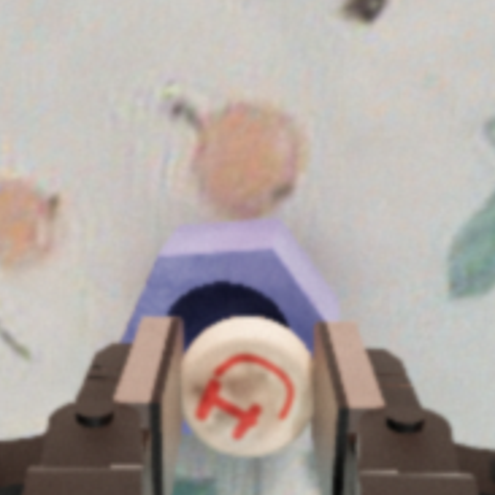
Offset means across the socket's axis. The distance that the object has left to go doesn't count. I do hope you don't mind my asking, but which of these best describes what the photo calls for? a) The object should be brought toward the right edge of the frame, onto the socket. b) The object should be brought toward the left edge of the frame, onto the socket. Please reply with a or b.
b
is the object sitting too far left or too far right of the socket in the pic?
too far right
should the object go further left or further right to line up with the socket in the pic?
further left
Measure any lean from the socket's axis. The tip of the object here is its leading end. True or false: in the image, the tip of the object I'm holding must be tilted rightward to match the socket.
True
